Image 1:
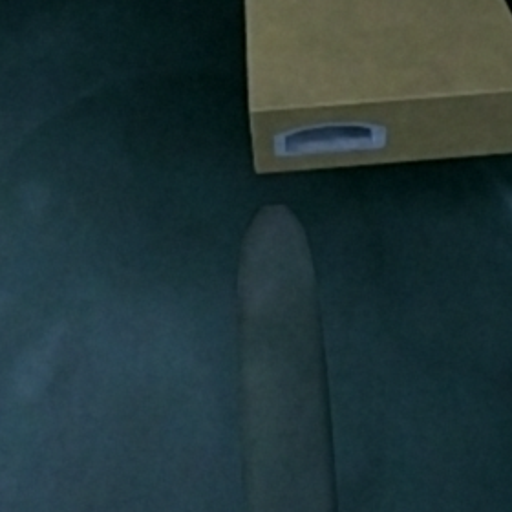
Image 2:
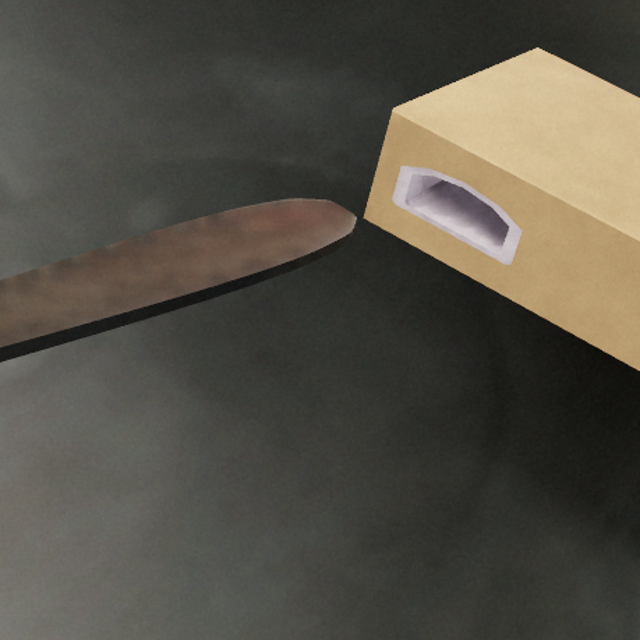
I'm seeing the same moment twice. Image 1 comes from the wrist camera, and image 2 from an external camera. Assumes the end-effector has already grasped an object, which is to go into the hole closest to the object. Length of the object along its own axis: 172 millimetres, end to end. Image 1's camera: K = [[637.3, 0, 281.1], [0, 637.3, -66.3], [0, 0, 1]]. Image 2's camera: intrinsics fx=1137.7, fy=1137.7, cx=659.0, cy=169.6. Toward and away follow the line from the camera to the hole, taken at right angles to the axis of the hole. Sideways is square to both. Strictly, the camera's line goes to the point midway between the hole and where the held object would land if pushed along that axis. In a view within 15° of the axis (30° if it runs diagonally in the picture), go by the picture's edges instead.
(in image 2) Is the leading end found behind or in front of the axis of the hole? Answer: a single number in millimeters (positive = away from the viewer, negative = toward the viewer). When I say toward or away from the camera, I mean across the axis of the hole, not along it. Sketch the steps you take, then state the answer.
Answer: Image 2: leading end at (339, 212), hole at (457, 208)
Image 1: leading end at (272, 209), hole at (330, 137)
Let g be the gap along the axis, d the offset away from image 2's camera, and s the offset downward in image 2
s ≈ -6.8 mm
In image 2 it looks 12.4 mm out along the axis: 0.6 g + 0.8 d + 0.03 s = 12.4
In image 1 it looks -10.4 mm across the axis (right is positive): -0.69 d + 0.73 s = -10.4
Solving: g = 10.5 mm, d = 7.9 mm
Final answer: 7.9
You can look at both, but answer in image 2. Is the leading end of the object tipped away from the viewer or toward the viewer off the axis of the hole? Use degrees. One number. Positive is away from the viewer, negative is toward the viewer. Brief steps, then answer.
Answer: Leading end at (339, 212)
30 mm back along its center line: (166, 264)
If it were straight, that would be at (154, 309)
The difference has a component of 29.8 px toward the viewer
At about 7.05 px/mm, that's 29.8 / 7.05 = 4.2 mm
Its rear end leans asin(4.2 / 30) = 8° that way, so its leading end points away from the viewer
Final answer: 8
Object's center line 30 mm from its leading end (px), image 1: (285, 433)
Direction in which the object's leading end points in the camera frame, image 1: [-0.06, -0.43, 0.90]
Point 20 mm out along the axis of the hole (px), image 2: (365, 265)
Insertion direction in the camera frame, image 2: [0.36, -0.29, 0.89]
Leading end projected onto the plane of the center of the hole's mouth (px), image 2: (387, 187)
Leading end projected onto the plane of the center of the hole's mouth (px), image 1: (268, 150)
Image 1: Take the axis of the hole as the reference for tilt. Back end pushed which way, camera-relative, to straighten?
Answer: Away from the camera.
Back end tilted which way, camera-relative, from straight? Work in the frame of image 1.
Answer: Toward the camera.
